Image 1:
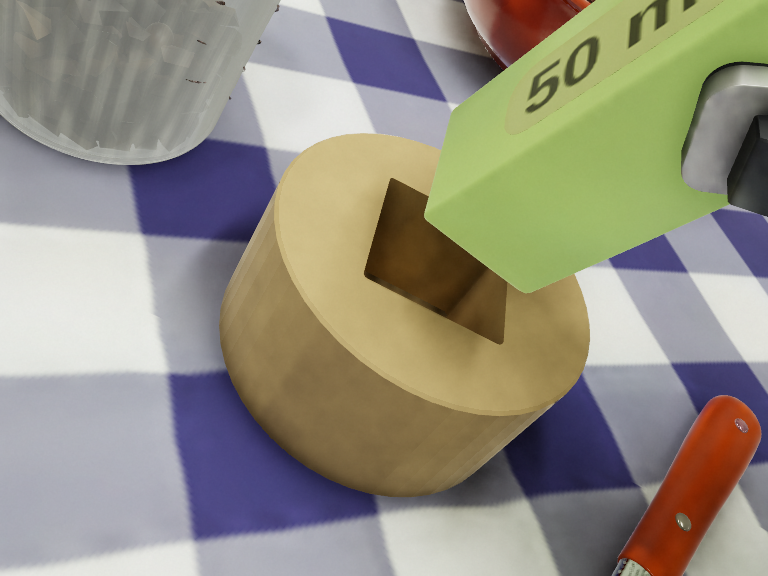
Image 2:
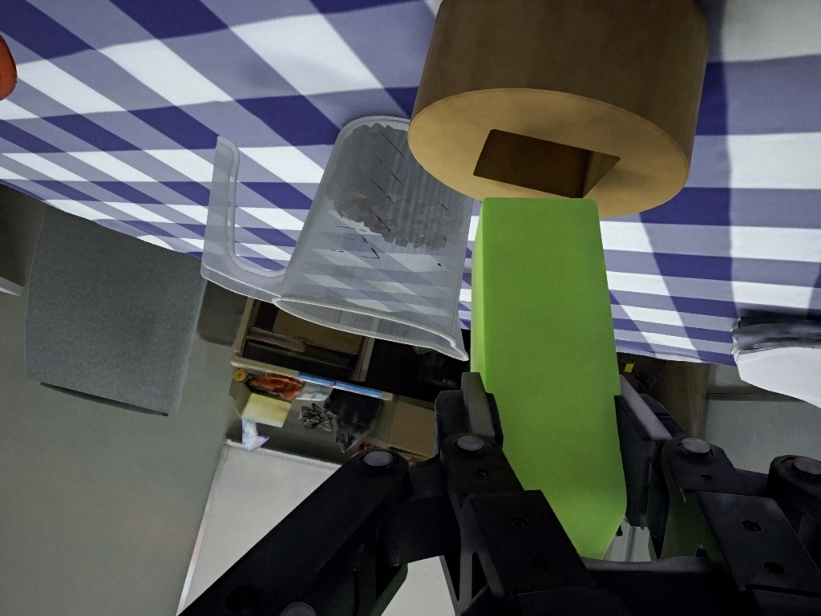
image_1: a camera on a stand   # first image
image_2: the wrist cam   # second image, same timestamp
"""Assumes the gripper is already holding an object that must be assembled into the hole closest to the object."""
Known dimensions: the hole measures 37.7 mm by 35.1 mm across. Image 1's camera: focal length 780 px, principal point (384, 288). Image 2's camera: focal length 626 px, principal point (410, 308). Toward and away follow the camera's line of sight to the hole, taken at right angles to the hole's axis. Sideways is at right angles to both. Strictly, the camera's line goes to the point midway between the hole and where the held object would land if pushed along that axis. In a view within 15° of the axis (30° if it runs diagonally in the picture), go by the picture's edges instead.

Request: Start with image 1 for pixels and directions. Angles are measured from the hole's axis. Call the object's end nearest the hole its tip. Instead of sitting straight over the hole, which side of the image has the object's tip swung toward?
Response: Left

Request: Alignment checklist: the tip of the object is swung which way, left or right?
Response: left

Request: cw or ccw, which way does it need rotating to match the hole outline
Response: cw

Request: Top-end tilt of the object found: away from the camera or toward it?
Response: The top end is tilted 6° toward the camera.
